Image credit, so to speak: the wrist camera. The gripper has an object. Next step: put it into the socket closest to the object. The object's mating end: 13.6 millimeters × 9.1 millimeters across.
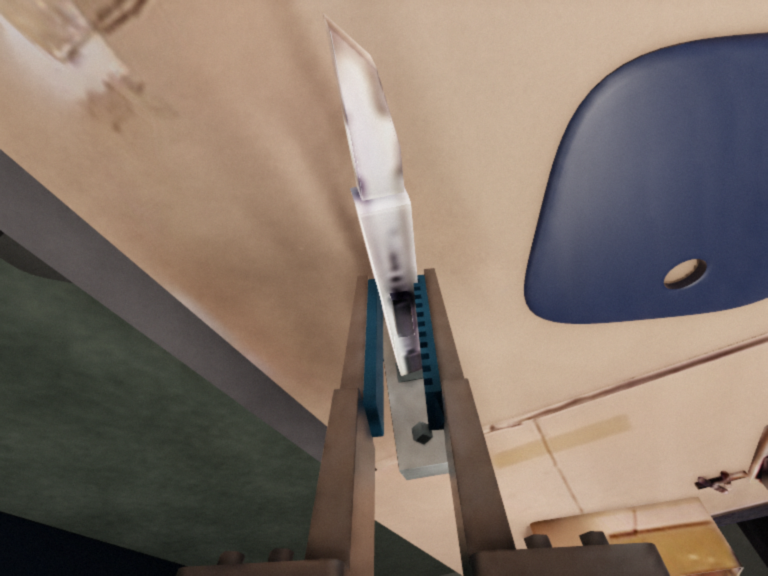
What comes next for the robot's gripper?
Turn the object 9° clockwise, as seen from its rear end. Then slide it straight in.
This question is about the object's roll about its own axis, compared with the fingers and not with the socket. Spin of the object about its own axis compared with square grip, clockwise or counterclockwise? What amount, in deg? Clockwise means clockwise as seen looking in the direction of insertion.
13° counterclockwise
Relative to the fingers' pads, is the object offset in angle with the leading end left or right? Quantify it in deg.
0°
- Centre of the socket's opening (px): (410, 370)
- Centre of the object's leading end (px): (411, 365)
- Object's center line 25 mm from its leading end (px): (408, 346)
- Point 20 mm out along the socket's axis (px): (408, 356)
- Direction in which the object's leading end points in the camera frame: [0.11, 0.50, 0.86]
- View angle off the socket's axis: 19°
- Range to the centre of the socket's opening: 21.0 cm
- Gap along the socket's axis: 6.8 mm
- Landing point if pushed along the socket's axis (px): (412, 369)
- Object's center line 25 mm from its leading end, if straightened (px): (407, 346)
